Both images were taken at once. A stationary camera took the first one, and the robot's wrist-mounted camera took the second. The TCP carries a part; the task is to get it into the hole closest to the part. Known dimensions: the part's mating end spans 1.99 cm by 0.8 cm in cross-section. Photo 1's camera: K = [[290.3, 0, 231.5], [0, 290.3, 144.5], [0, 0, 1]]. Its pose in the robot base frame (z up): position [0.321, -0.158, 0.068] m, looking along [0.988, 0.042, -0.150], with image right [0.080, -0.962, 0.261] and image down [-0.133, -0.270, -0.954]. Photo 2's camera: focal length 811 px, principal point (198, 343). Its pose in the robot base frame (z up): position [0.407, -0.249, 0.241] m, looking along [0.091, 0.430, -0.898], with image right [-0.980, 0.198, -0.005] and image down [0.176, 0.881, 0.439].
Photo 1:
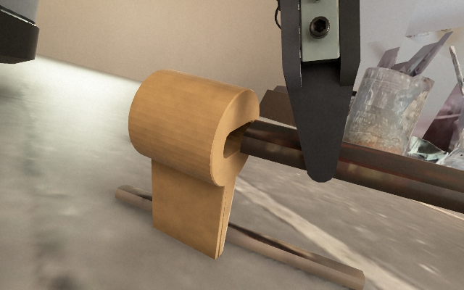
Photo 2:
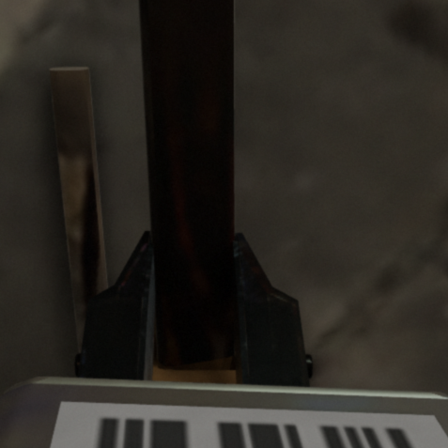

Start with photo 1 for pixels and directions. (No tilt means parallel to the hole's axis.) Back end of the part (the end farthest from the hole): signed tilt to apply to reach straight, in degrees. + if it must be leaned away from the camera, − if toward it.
-10°

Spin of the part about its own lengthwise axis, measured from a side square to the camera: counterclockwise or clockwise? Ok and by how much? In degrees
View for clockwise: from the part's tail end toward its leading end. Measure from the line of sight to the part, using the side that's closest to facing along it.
Counterclockwise, 23°

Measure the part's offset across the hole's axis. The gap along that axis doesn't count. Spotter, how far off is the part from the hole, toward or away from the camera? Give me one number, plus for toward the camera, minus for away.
-1.3 mm

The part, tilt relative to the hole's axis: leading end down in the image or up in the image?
Down

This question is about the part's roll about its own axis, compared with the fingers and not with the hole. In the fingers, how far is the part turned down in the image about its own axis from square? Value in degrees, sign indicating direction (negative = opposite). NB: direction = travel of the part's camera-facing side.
17

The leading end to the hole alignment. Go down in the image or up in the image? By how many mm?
Down, 2.5 mm

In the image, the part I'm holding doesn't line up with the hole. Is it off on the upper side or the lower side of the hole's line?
upper

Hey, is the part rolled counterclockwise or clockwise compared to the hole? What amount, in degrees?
Counterclockwise, 1°
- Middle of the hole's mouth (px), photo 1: (238, 139)
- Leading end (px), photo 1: (248, 135)
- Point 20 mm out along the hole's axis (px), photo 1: (290, 156)
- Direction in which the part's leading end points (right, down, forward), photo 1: [-0.94, -0.25, 0.22]
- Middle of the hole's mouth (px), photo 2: (201, 360)
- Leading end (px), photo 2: (196, 355)
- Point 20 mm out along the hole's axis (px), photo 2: (213, 289)
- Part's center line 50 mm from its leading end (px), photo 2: (191, 159)
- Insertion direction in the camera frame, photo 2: [-0.15, 0.89, 0.43]
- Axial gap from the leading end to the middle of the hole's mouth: 2.7 mm
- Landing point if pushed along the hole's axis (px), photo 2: (194, 364)
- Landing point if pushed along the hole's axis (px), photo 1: (241, 133)
